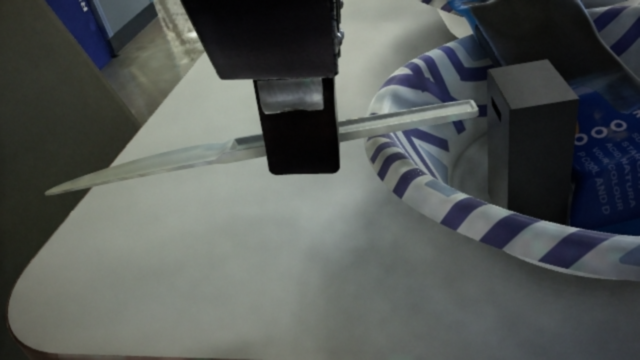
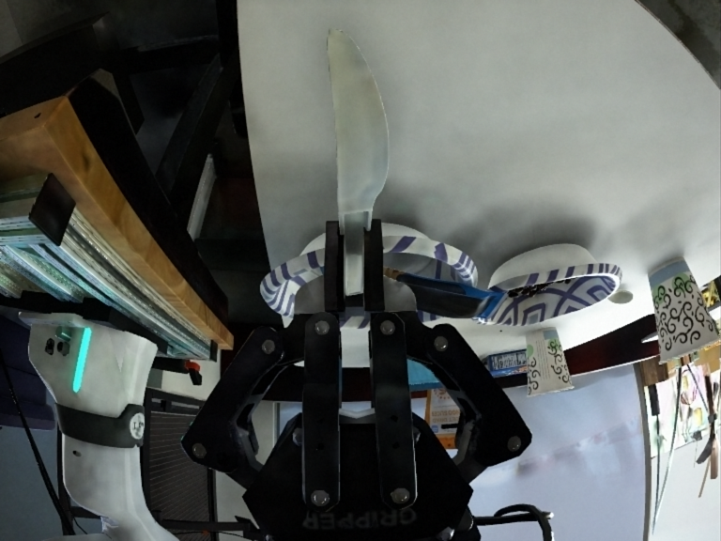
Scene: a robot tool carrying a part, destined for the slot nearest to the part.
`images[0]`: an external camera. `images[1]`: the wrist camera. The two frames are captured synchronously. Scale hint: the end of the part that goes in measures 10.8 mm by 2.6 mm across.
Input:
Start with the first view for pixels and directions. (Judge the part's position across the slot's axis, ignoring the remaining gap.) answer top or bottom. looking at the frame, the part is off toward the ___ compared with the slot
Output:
top

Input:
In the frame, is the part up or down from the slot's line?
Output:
It's up from the line in the frame.

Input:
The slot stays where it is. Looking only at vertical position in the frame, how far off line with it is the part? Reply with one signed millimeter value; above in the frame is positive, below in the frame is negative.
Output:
+1.4 mm
